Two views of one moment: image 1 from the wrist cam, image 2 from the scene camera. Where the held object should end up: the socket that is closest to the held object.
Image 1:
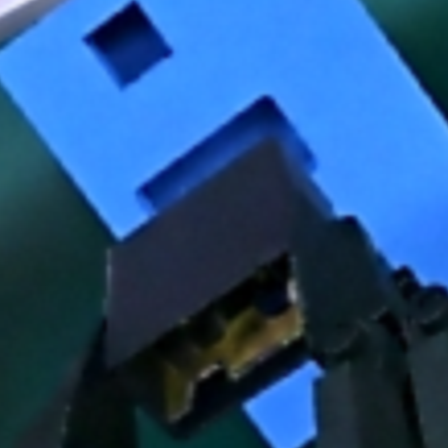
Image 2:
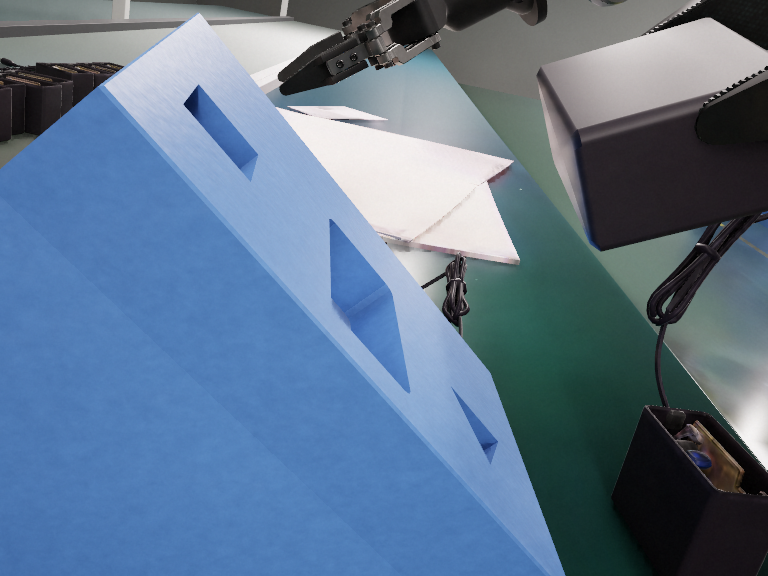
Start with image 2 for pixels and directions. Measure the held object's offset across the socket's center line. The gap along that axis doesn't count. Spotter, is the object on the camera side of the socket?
Yes

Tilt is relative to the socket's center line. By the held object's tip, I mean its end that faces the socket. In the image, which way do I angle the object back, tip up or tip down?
Tip down

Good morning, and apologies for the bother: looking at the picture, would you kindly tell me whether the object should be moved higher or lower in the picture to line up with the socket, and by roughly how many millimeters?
Lower, by 2 mm

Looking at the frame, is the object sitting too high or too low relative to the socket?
Too high

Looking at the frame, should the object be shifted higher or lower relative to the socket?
Lower
